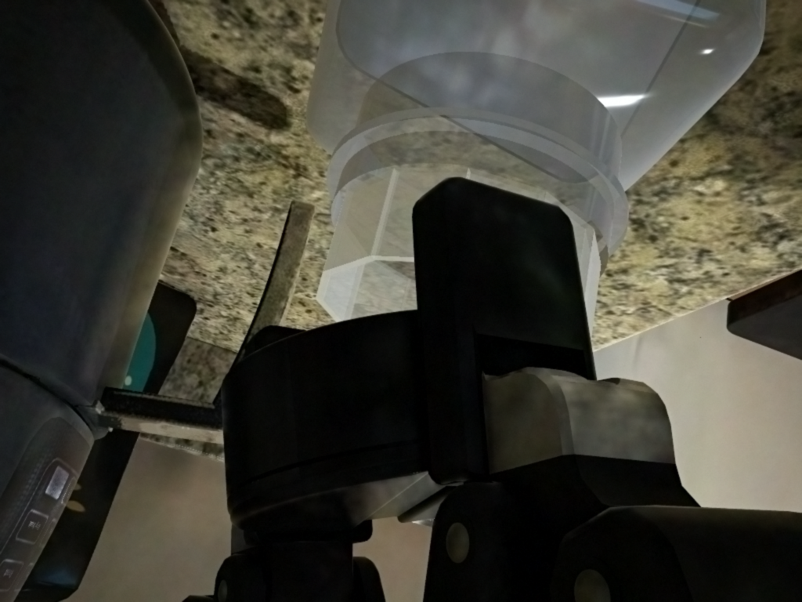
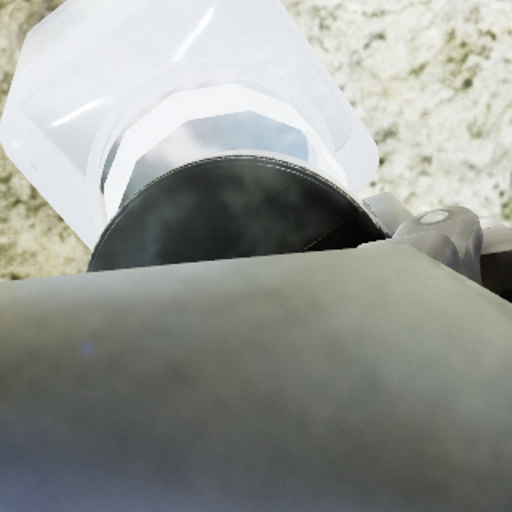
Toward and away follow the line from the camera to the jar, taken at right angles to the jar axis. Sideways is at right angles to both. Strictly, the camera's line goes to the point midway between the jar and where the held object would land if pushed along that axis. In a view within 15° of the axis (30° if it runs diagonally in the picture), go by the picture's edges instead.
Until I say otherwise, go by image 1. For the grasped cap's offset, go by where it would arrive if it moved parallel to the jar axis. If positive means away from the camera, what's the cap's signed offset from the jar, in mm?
-6.2 mm
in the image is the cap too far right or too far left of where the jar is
too far left
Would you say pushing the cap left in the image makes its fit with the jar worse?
Yes
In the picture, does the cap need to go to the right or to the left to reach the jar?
It needs to go to the right.
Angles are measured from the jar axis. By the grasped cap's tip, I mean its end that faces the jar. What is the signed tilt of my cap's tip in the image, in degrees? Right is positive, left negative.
-21°
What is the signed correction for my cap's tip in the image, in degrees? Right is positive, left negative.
21°
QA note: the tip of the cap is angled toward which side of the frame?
Left
